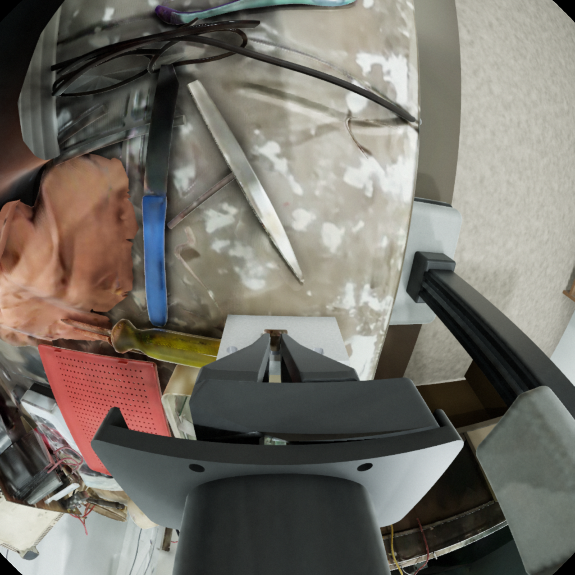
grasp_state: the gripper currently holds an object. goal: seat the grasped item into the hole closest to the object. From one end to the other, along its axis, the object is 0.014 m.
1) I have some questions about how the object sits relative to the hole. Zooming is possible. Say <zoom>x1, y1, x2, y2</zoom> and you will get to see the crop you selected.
<zoom>220, 300, 320, 400</zoom>
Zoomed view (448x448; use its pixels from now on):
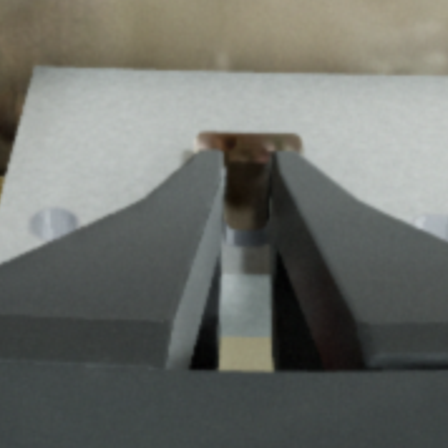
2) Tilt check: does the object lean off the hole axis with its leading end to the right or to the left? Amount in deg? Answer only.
left, 0.2°
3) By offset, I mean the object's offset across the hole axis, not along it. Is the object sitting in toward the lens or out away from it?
in
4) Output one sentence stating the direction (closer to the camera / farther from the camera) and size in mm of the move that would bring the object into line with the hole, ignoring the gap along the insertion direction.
Move it 5 mm farther from the camera.
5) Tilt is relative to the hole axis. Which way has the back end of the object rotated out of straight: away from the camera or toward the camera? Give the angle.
Toward the camera, 8.2°
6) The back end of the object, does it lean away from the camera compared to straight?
No
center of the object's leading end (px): (246, 218)
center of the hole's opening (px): (247, 230)
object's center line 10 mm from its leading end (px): (248, 167)
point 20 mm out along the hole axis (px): (251, 115)
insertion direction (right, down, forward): [-0.05, 0.89, 0.46]
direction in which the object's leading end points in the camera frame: [-0.06, 0.81, 0.58]
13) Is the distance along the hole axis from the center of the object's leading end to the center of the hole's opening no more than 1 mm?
no
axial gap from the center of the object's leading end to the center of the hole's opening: 6 mm
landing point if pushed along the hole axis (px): (245, 253)
